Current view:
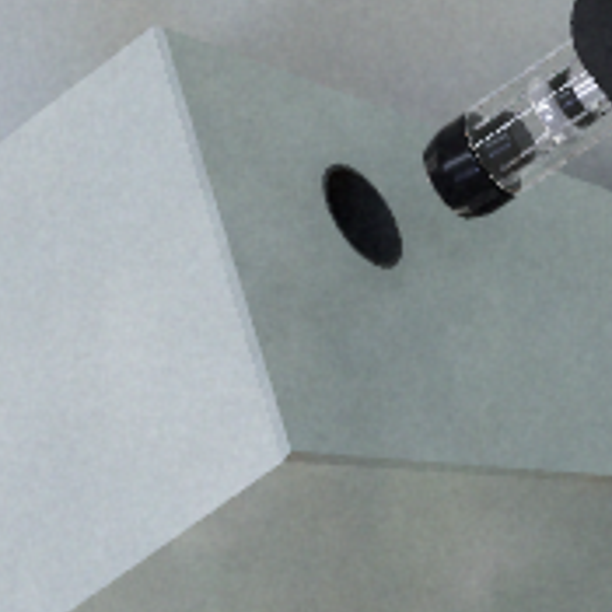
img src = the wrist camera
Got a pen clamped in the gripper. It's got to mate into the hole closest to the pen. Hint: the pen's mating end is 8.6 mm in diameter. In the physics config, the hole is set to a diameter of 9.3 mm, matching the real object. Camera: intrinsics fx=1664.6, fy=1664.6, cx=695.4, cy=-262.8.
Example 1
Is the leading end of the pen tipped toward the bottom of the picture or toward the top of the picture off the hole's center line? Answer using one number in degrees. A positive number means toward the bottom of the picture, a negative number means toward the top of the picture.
-2
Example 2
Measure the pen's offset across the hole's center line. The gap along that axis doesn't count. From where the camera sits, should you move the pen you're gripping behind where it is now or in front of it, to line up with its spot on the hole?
In front
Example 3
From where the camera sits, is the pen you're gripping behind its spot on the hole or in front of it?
Behind
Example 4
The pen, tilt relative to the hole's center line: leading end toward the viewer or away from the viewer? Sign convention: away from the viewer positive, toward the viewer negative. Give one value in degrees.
-2
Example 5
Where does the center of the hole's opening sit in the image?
(363, 215)
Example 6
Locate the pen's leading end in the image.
(447, 183)
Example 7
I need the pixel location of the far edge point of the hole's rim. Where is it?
(382, 201)
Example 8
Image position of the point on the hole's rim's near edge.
(342, 229)
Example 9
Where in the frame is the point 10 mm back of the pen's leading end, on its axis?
(539, 120)
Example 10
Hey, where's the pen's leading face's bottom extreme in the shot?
(473, 223)
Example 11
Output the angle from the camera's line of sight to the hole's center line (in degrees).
64°
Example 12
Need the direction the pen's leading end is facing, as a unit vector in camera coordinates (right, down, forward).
[-0.81, 0.57, 0.11]
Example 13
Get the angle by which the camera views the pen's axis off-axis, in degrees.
68°
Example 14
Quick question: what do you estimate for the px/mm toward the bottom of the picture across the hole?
11.6
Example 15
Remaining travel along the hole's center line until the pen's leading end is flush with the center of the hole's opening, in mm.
7.3 mm
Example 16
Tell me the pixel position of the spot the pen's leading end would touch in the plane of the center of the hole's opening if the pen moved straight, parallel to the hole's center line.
(382, 229)
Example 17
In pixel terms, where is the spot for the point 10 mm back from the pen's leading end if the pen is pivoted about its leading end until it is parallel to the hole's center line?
(537, 118)
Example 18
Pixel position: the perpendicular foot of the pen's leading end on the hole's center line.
(428, 168)
